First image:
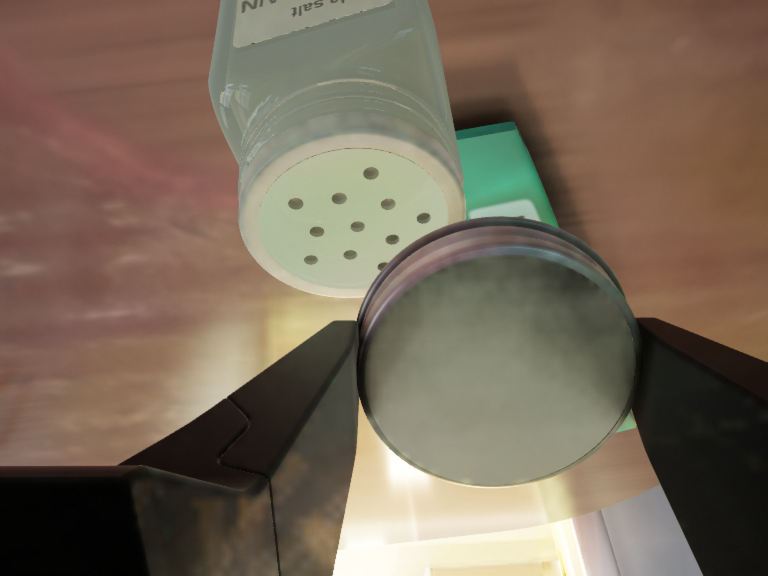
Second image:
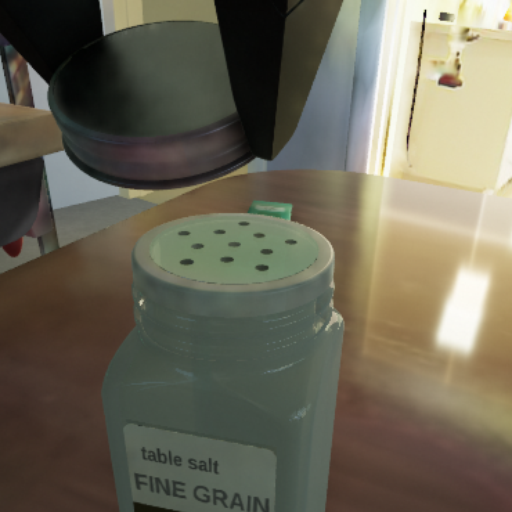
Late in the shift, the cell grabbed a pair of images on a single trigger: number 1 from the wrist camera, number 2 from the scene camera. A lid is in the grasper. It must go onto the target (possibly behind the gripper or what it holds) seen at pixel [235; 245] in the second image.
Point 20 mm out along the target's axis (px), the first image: (363, 317)
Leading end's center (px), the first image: (490, 345)
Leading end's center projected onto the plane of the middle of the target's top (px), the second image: (181, 210)

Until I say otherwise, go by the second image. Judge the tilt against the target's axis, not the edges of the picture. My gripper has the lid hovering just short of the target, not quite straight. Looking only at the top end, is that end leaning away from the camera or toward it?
Toward the camera.

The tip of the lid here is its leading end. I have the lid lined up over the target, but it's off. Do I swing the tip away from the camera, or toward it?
Toward the camera.
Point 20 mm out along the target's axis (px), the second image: (235, 143)
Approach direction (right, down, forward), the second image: [-0.08, 0.89, 0.44]

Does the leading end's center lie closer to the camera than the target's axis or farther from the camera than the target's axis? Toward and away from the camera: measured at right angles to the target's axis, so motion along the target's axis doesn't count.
Farther

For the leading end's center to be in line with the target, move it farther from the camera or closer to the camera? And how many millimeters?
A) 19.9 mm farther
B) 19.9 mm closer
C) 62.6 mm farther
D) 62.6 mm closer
B
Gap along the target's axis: 20.1 mm
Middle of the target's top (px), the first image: (355, 226)
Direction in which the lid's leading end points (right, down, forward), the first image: [0.03, -0.41, 0.91]
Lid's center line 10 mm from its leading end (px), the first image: (497, 377)

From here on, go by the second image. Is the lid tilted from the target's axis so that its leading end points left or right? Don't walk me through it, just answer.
Right

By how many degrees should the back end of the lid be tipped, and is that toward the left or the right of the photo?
9°, toward the right.
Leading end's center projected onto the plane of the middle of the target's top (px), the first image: (469, 256)

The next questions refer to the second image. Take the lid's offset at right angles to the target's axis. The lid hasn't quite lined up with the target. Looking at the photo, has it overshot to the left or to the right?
It has overshot to the left.

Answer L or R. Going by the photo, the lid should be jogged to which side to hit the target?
R
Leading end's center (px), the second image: (176, 118)

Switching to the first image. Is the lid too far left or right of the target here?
right

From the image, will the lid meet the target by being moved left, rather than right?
Yes
